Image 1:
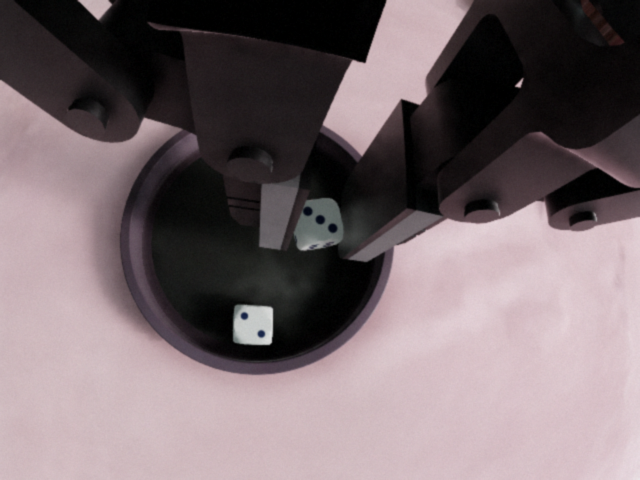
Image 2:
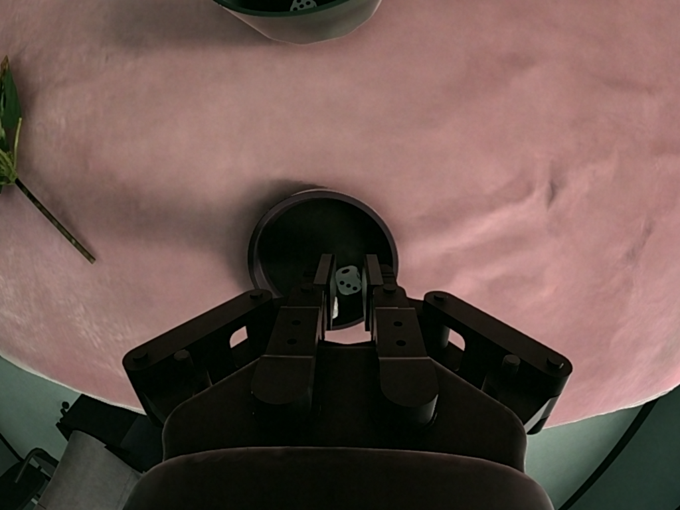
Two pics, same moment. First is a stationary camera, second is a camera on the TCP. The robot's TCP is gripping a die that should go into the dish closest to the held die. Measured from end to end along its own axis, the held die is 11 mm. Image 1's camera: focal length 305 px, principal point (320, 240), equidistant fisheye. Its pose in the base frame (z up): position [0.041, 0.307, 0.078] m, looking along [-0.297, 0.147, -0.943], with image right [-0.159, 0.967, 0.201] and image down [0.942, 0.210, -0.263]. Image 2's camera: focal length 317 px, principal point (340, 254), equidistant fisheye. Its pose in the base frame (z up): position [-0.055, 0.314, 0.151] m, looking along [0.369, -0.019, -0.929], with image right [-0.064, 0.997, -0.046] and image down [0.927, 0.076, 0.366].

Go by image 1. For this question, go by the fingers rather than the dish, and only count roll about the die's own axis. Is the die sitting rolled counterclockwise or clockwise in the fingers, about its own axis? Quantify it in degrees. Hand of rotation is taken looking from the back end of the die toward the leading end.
counterclockwise, 18°
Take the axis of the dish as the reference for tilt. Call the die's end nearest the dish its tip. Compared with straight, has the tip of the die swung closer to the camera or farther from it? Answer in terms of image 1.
farther
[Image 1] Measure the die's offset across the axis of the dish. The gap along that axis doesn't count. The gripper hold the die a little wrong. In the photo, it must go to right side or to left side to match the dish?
Left side
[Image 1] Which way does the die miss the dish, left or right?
right
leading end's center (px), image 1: (312, 229)
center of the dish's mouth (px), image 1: (257, 223)
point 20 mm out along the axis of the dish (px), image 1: (258, 195)
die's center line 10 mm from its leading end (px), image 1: (319, 220)
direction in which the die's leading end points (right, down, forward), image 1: [-0.19, 0.18, 0.97]
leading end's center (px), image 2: (349, 274)
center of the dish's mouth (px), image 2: (321, 267)
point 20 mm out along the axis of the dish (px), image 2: (317, 284)
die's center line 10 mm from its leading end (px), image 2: (348, 285)
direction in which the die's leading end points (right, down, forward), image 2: [0.05, -0.44, 0.90]
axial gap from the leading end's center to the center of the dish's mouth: 6.0 mm
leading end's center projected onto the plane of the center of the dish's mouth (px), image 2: (349, 270)
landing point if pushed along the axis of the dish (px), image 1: (309, 235)
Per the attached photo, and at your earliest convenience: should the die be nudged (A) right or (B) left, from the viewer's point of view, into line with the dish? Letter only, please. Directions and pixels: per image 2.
B
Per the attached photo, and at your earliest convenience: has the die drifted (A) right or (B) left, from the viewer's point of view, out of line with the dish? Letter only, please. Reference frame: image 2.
A
